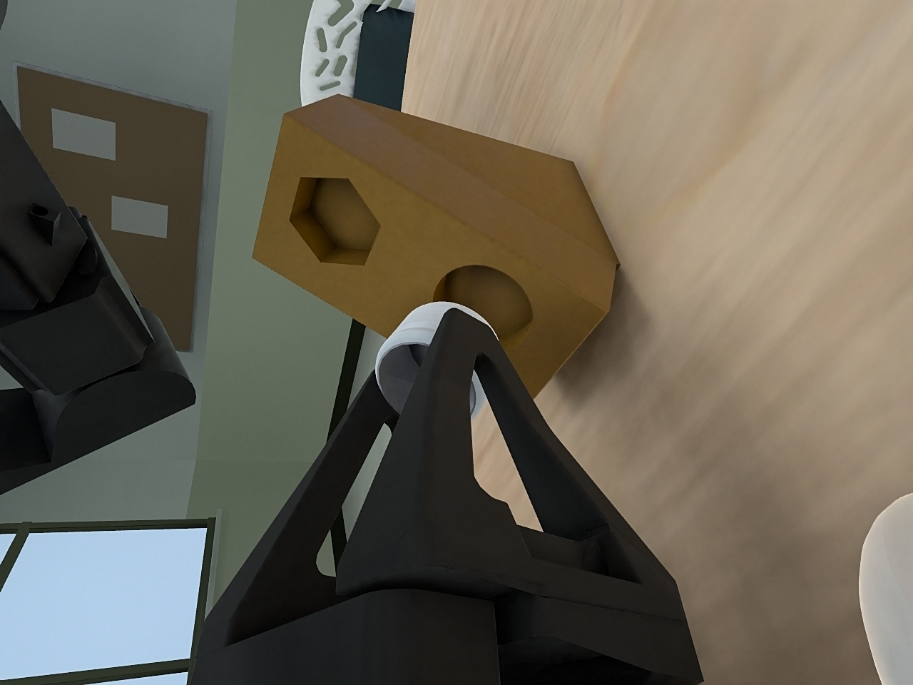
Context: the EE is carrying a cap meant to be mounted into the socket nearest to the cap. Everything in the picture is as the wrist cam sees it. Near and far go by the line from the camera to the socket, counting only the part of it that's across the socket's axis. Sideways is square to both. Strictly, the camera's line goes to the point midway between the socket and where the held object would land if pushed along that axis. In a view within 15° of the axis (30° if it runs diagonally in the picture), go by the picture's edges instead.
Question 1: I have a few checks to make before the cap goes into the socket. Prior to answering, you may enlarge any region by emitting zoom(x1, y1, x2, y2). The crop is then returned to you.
zoom(390, 220, 630, 460)
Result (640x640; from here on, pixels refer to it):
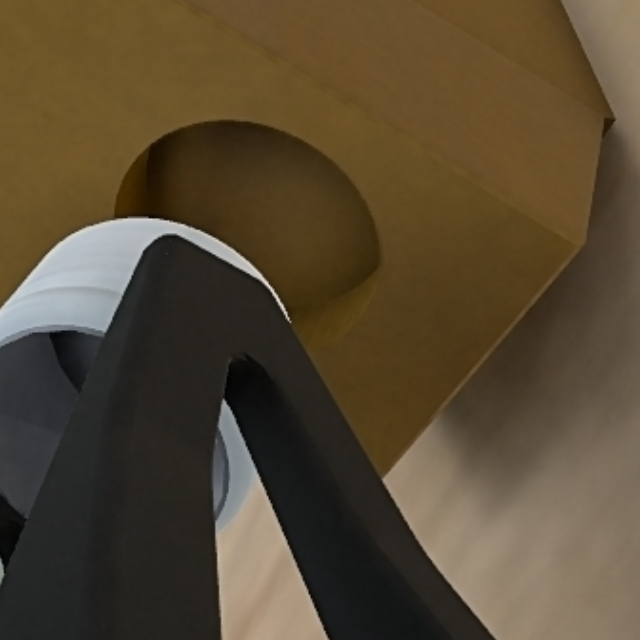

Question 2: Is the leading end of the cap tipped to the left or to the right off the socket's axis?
Right

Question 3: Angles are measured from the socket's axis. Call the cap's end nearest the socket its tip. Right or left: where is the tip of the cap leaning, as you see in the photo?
right

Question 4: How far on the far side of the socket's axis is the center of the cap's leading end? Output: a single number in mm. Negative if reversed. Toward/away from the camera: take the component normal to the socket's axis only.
0

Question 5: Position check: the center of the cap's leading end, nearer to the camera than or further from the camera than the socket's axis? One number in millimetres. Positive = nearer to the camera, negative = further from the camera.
0

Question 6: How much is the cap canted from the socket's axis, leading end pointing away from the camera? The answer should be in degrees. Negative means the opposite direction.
+1
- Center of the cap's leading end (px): (166, 337)
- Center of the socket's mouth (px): (243, 245)
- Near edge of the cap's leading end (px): (222, 234)
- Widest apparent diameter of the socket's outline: 276 px
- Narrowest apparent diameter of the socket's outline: 227 px
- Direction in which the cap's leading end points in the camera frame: [0.34, -0.51, 0.79]
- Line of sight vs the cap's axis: 38 degrees
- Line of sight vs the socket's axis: 35 degrees
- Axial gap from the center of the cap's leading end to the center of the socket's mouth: 24 mm
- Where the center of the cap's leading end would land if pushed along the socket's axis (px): (224, 234)
